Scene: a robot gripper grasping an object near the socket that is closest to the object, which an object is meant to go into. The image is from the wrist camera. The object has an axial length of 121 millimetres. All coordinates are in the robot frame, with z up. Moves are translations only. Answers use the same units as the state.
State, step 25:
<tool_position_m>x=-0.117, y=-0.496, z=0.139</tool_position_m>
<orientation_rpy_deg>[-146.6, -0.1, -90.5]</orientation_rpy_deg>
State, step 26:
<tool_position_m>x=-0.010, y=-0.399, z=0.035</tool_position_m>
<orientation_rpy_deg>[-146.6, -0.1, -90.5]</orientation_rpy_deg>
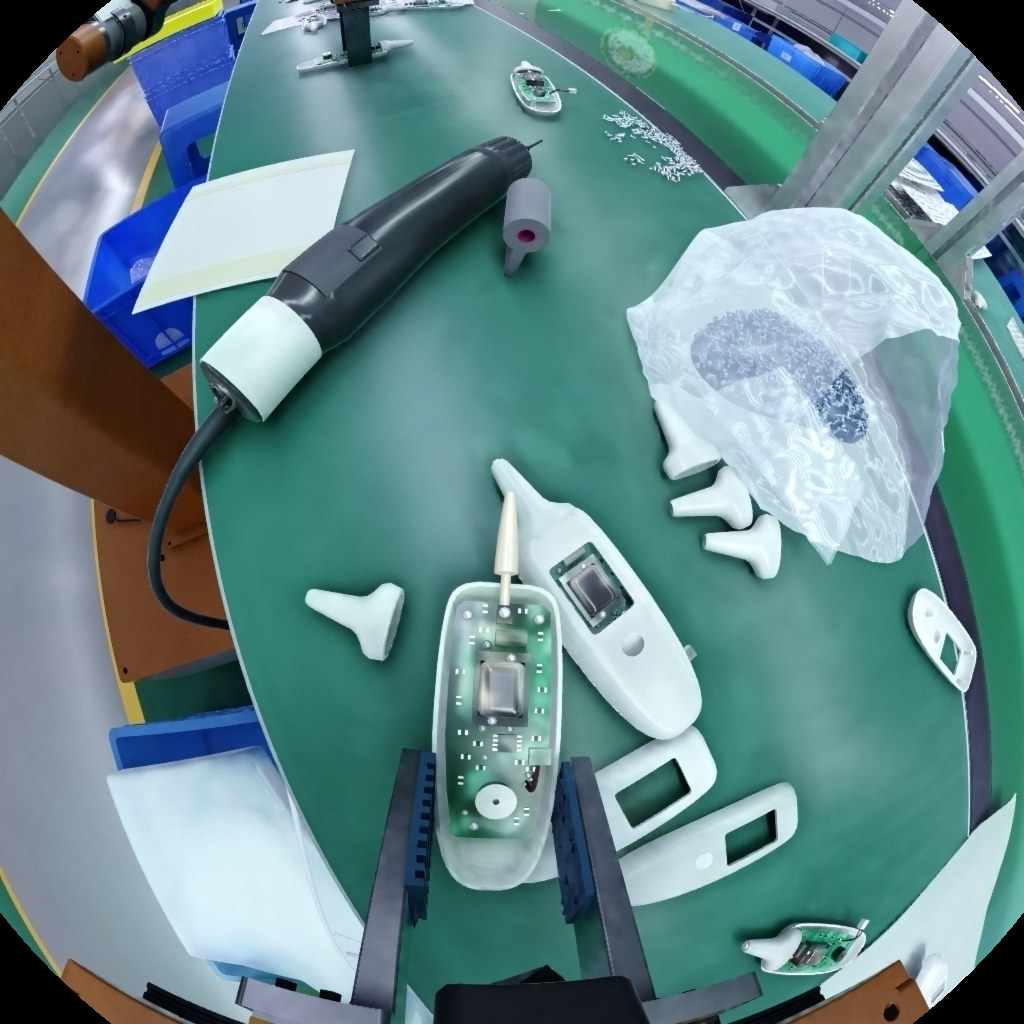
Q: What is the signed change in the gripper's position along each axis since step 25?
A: x=0.107, y=0.097, z=-0.104
